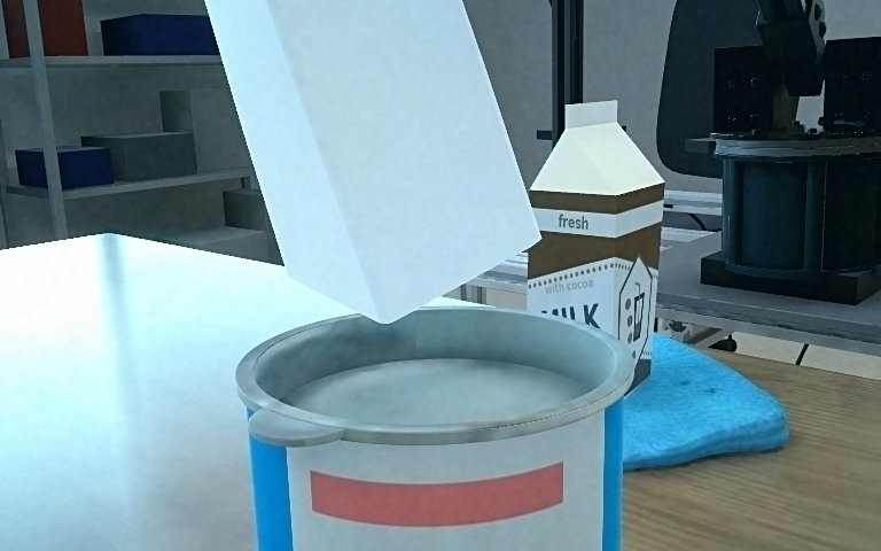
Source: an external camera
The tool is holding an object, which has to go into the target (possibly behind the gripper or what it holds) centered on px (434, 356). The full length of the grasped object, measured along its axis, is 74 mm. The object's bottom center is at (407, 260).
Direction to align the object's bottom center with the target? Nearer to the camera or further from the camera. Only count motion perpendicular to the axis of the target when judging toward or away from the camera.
Nearer
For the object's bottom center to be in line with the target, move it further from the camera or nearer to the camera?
Nearer
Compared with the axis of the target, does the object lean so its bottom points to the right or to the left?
Right
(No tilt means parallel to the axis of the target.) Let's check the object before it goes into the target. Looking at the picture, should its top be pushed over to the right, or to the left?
Right
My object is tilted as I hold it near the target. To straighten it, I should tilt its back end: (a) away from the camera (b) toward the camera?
a
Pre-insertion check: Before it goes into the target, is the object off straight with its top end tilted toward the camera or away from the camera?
Its top end is tilted 13° toward the camera.
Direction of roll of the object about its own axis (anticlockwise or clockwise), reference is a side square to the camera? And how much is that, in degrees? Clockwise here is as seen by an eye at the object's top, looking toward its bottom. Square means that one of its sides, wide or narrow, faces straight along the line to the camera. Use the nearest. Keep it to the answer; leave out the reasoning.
Anticlockwise, 25°
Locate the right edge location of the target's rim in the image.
(611, 348)
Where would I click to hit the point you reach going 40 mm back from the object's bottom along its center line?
(335, 37)
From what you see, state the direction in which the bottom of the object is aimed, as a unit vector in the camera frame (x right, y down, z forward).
[0.27, 0.87, 0.43]
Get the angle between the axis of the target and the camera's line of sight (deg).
72°
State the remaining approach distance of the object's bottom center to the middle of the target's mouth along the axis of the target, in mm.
15.2 mm
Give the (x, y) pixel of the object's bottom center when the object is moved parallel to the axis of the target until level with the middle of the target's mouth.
(411, 343)
